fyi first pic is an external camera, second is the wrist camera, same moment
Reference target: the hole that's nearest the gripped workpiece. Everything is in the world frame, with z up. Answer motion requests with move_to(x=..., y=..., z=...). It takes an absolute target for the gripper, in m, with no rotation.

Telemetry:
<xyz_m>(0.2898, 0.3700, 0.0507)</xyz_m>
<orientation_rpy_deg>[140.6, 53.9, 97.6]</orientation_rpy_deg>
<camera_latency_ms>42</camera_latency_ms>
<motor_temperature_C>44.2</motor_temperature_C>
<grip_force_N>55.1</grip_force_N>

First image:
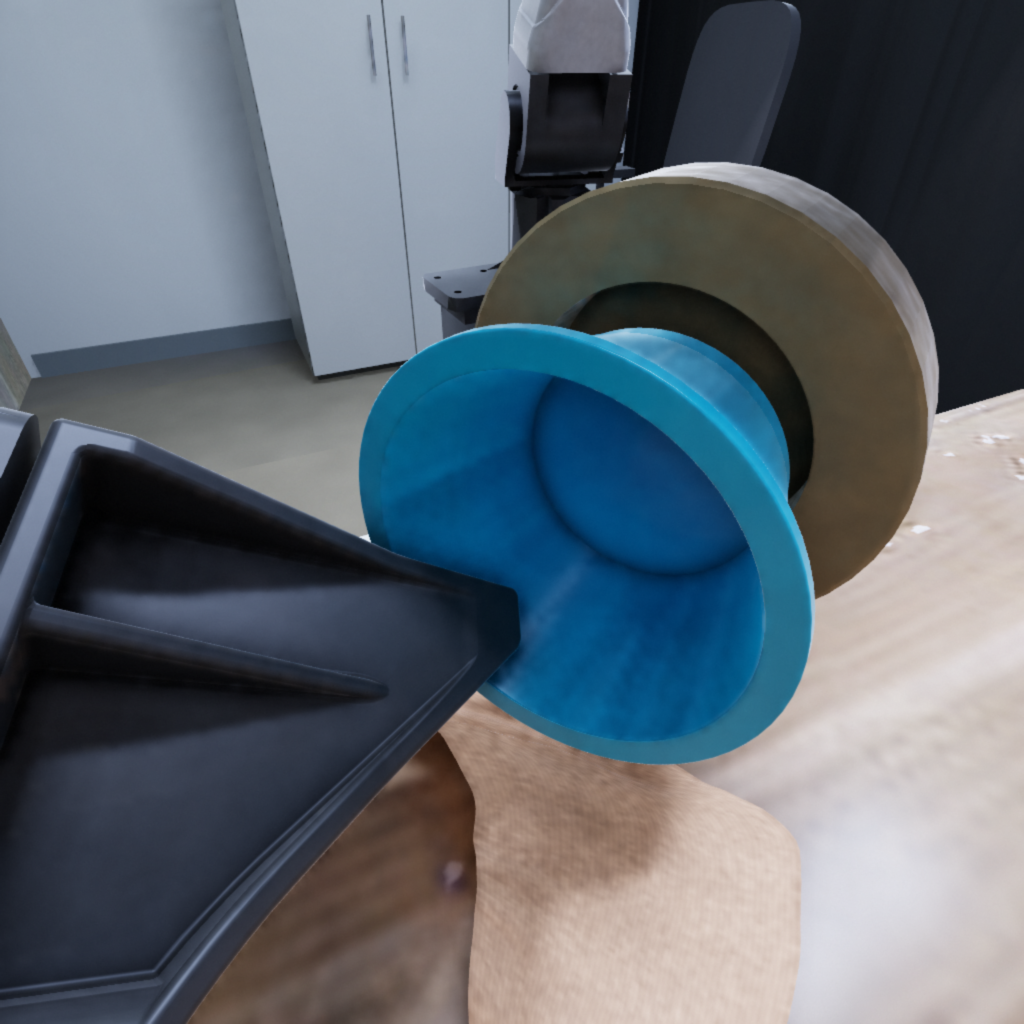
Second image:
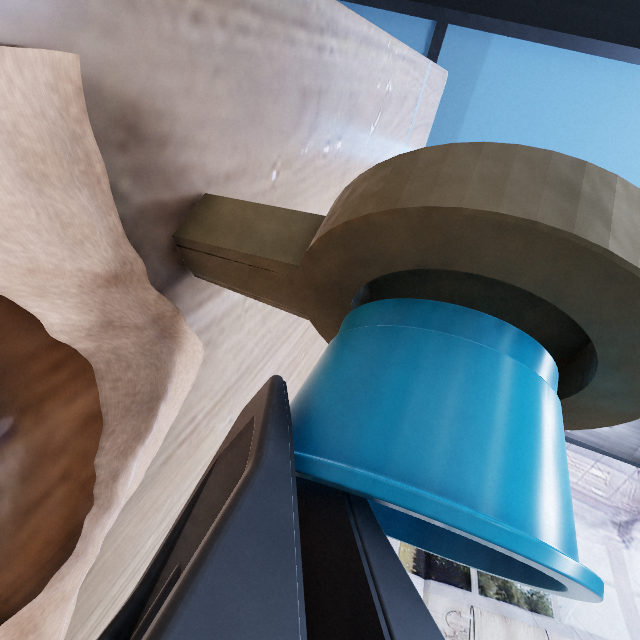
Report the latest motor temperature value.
44.2 C

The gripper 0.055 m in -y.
move_to(x=0.2898, y=0.3150, z=0.0507)
